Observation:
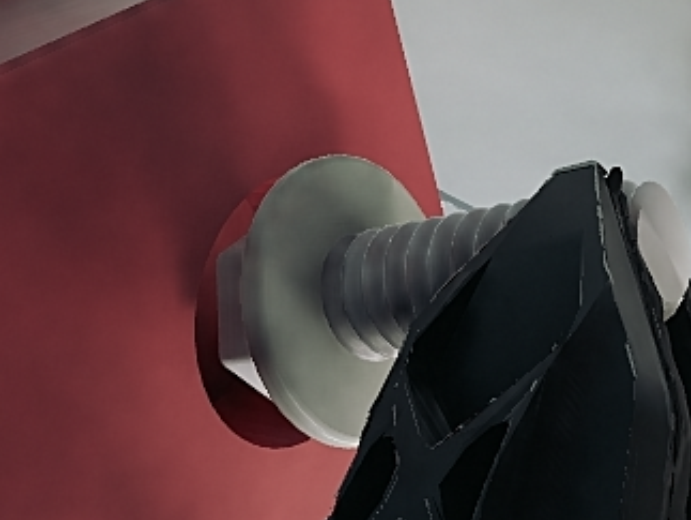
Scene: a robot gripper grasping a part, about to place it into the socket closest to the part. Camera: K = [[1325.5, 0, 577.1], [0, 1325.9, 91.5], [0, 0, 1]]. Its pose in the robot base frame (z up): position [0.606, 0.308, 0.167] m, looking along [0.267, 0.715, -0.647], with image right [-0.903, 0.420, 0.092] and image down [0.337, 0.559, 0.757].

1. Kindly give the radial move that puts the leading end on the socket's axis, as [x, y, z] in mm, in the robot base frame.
[-1.7, 9.1, -3.8]
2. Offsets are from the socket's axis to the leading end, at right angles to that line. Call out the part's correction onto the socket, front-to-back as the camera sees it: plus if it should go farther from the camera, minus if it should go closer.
+10.0 mm
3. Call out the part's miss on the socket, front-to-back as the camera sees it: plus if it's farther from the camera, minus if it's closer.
-10.0 mm
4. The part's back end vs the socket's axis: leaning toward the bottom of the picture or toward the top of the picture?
Up
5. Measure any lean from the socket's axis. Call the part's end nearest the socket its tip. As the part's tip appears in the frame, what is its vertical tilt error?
Tip tilted down
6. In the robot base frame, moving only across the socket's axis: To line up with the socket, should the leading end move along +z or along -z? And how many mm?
-z, 3.8 mm
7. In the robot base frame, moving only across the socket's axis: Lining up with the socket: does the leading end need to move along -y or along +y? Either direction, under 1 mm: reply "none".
+y
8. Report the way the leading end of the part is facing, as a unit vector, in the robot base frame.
[0.96, 0.11, -0.24]
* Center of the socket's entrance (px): (298, 308)
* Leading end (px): (277, 310)
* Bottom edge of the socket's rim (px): (276, 448)
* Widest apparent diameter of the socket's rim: 279 px
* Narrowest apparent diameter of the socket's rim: 185 px
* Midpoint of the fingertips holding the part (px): (626, 223)
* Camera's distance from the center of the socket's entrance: 18.0 cm
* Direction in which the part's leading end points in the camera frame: [-0.85, 0.20, 0.49]
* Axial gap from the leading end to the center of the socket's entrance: 5.7 mm
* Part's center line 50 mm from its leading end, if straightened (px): (639, 353)
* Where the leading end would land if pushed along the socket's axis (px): (243, 306)
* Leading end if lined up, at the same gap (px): (331, 312)
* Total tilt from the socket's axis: 12°
